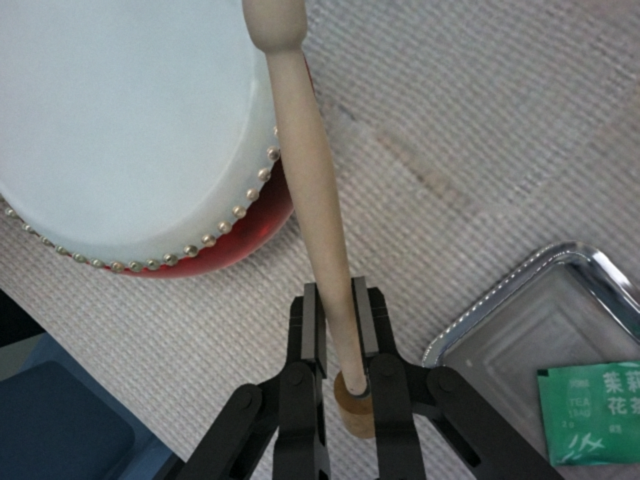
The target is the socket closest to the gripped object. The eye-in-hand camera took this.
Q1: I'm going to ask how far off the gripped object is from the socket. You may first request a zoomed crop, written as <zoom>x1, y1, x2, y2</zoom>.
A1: <zoom>300, 330, 400, 430</zoom>
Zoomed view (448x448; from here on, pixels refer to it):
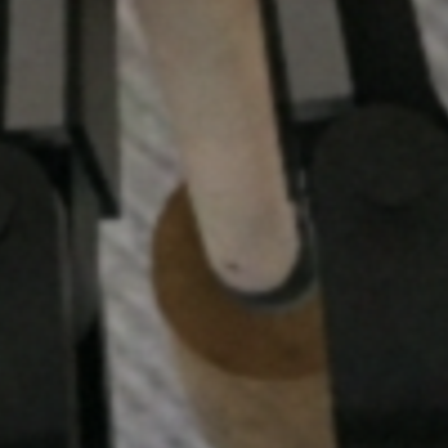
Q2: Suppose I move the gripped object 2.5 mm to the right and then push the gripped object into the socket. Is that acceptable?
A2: Not yet. Tilt the gripped object's back end 9° away from the viewer, pivoting on its leading end. Then make that move, and slide it straight in.
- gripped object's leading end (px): [253, 247]
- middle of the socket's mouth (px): [269, 254]
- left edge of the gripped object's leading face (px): [209, 254]
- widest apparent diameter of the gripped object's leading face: 93 px
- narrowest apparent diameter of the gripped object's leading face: 87 px
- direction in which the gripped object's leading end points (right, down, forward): [0.17, 0.71, 0.68]
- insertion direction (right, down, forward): [0.17, 0.81, 0.57]
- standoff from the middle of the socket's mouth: 3.2 mm
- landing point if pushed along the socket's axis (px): [254, 256]
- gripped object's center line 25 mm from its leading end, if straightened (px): [238, 166]
